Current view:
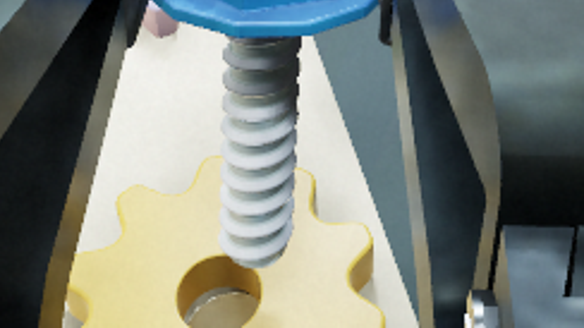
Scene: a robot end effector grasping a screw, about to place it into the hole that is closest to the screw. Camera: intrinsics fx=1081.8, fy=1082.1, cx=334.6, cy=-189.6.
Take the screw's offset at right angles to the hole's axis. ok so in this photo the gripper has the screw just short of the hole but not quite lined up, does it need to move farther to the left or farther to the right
farther to the left
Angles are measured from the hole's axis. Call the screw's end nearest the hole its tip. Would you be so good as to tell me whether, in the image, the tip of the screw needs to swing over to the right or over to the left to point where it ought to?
It needs to swing 7° over to the right.
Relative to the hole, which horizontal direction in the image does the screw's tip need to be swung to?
Right
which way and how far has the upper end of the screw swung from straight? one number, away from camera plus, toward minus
+15°
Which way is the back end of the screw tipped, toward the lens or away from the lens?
Away from the lens
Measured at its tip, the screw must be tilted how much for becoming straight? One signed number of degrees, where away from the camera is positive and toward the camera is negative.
+15°
